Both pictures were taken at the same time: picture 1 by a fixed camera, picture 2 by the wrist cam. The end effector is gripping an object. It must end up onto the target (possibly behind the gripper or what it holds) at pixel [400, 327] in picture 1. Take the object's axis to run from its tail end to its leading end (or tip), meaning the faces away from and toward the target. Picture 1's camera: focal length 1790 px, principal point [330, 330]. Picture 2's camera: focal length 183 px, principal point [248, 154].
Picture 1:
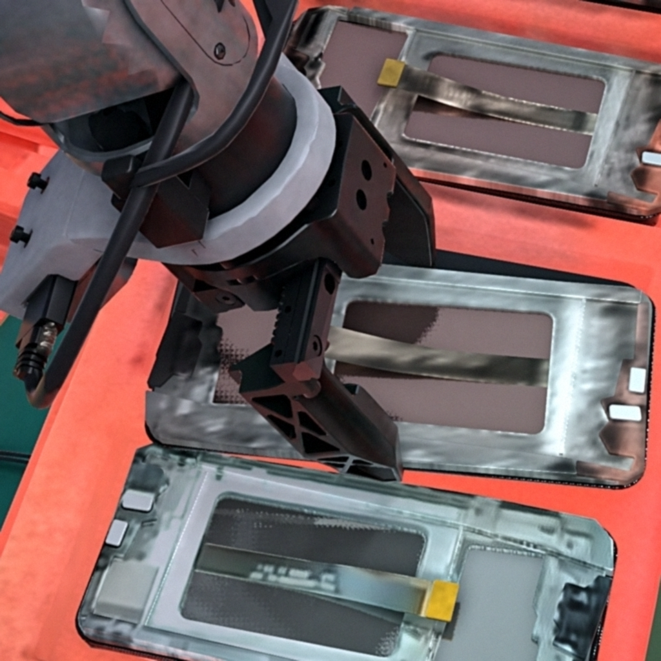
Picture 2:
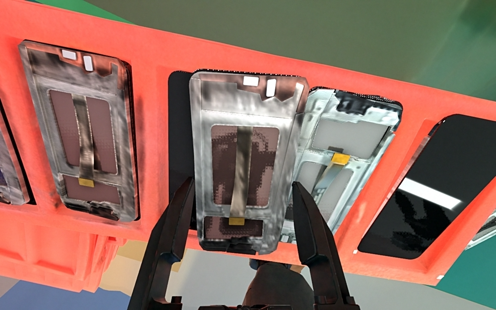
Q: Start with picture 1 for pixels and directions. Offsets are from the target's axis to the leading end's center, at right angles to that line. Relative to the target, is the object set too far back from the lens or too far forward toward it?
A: Too far forward toward the lens, 34 mm.

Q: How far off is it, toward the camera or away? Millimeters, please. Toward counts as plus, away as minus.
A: +34 mm

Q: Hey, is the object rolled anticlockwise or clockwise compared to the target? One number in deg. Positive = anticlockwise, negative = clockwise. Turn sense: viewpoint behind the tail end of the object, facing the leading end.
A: 6

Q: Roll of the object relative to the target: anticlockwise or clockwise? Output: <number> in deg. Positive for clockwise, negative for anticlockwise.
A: -6

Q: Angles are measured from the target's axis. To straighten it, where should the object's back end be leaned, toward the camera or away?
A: It should be leaned away from the camera.

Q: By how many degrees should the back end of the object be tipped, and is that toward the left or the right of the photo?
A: 2°, toward the right.
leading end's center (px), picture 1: [401, 368]
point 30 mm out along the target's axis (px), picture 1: [397, 273]
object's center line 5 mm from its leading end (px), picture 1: [400, 360]
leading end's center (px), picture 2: [243, 182]
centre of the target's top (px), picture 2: [208, 170]
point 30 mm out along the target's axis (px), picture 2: [198, 189]
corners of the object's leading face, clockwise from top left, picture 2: [187, 66], [312, 76], [275, 250], [199, 248]
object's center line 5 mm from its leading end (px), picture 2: [243, 186]
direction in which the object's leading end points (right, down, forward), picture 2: [-0.03, -0.45, 0.89]
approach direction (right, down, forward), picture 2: [0.04, -0.42, 0.90]
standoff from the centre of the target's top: 23 mm
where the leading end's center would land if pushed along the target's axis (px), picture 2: [244, 167]
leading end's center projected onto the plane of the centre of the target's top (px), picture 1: [403, 409]

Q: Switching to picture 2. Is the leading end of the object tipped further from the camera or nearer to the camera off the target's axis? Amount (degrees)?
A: 0°
